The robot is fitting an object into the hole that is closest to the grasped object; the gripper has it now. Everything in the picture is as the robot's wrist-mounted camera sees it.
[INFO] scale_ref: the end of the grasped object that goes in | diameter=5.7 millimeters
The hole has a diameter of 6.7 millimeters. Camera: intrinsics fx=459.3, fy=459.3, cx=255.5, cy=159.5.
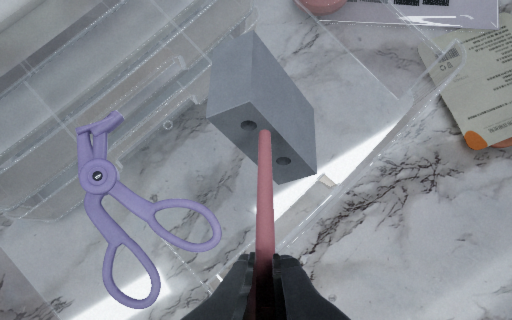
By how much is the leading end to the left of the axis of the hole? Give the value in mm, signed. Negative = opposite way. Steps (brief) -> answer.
Leading end at (264, 132), hole at (248, 125)
Gap along the axis ≈ 5.3 mm
Pushed straight in, it lands at (264, 121)
Its miss has a component of 16.1 px to the right
Scale that way ≈ 2.5 px/mm
Offset = 16.1 / 2.5 = 6.4 mm
So: -6.4

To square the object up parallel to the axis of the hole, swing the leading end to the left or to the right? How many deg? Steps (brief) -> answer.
Leading end at (264, 132)
50 mm back along its center line: (265, 252)
If it were straight, that would be at (262, 252)
The difference has a component of 3.1 px to the right
At about 3.02 px/mm, that's 3.1 / 3.02 = 1.0 mm
Its rear end leans asin(1.0 / 50) = 1° that way, so its leading end points to the left
So: right, 1°

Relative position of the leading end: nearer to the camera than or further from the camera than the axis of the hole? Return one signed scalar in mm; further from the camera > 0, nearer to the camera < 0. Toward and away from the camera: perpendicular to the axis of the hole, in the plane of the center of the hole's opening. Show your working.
Leading end at (264, 132), hole at (248, 125)
Gap along the axis ≈ 5.3 mm
Pushed straight in, it lands at (264, 121)
Its miss has a component of 4.7 px nearer to the camera
Scale that way ≈ 1.56 px/mm
Offset = 4.7 / 1.56 = 3.0 mm
So: -3.0

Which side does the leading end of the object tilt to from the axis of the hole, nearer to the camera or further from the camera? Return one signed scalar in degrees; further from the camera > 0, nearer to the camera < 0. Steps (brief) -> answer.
Leading end at (264, 132)
50 mm back along its center line: (265, 252)
If it were straight, that would be at (262, 252)
The difference has a component of 0.5 px further from the camera
At about 1.19 px/mm, that's 0.5 / 1.19 = 0.4 mm
Its rear end leans asin(0.4 / 50) = 0° that way
So: 0
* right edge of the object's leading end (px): (270, 132)
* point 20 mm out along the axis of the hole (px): (246, 167)
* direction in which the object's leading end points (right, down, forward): [0.01, -0.83, 0.55]
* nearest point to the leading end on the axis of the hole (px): (248, 136)
